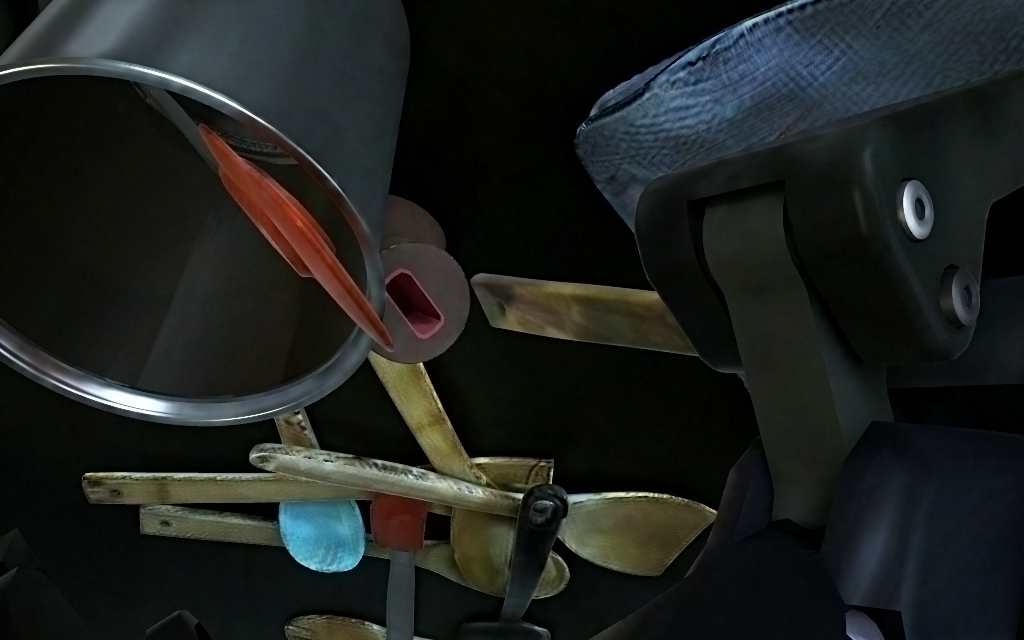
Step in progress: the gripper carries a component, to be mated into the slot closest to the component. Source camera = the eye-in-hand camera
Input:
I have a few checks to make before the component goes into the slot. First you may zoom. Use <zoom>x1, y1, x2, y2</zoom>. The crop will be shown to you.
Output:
<zoom>340, 180, 610, 450</zoom>
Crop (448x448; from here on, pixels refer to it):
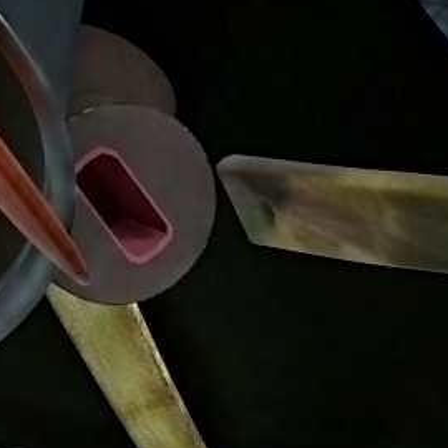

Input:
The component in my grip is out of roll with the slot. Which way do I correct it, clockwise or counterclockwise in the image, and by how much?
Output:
Counterclockwise, by 11.1°.

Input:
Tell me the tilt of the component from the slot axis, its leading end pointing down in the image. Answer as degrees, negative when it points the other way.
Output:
4.5

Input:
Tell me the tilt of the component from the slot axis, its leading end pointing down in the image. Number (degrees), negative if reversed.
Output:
4.5

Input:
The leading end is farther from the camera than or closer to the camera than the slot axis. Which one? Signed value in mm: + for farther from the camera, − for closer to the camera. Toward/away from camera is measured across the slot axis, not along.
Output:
21.4

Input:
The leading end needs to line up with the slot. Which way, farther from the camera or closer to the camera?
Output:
Closer

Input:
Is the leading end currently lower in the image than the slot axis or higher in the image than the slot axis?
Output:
Higher

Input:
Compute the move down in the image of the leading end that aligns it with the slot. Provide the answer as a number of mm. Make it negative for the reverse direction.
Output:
11.7
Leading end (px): [241, 199]
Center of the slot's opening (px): [122, 204]
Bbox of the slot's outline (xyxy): [75, 154, 167, 256]
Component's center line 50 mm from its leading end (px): [331, 209]
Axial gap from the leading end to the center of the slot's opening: 22.4 mm
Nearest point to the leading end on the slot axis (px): [151, 216]
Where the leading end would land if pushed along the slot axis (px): [207, 188]
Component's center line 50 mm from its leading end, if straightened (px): [329, 227]
